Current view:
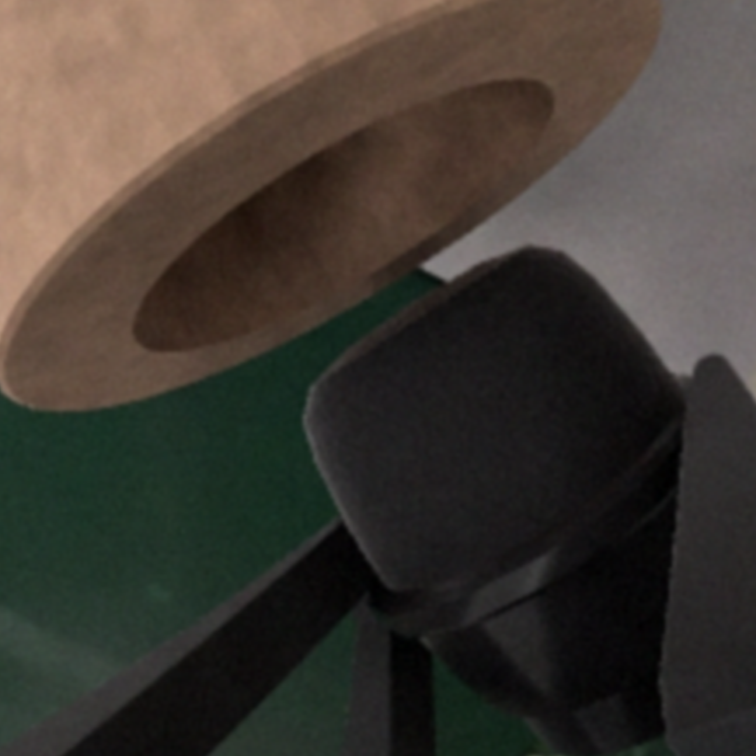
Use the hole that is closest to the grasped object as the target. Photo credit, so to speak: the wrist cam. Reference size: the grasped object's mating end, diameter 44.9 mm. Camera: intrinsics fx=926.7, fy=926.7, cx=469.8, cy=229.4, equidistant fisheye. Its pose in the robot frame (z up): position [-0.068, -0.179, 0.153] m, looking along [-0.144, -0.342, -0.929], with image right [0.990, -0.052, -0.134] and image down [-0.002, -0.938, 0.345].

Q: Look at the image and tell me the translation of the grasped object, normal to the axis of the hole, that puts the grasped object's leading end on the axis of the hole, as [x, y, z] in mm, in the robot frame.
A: [1.5, 10.8, 18.3]

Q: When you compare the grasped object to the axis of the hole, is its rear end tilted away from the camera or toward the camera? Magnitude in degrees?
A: away, 9 deg

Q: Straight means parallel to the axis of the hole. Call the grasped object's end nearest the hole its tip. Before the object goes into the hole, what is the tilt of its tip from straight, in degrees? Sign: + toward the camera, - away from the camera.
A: +9°

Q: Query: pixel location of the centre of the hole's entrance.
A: [351, 228]

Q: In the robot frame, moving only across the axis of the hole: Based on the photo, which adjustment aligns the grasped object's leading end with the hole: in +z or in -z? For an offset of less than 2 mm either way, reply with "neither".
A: +z

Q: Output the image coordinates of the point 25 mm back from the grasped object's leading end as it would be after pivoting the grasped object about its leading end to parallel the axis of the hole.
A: [515, 472]

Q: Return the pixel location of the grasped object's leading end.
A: [411, 303]

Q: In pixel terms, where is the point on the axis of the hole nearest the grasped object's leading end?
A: [383, 282]

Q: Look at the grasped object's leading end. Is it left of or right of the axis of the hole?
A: right

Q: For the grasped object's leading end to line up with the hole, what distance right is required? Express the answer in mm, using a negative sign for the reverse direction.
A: -1.4

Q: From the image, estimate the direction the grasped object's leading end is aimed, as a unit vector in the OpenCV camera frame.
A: [-0.55, -0.83, 0.04]

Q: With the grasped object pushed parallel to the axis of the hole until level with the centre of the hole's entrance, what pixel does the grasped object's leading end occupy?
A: [384, 258]

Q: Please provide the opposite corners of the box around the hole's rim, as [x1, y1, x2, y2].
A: [133, 79, 553, 352]

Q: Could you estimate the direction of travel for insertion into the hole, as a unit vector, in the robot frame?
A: [-0.54, 0.74, -0.39]

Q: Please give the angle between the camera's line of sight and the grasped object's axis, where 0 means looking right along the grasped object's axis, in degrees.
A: 90 deg

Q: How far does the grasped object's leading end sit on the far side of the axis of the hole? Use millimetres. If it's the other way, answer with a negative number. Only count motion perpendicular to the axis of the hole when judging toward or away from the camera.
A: 21.3

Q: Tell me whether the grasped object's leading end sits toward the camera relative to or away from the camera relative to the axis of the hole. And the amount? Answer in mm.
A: away, 21.3 mm

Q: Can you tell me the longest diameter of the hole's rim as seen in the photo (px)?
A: 486 px

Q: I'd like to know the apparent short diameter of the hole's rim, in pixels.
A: 132 px

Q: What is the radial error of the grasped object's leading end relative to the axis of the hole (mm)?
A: 21.4 mm

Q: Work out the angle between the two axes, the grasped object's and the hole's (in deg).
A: 9 deg
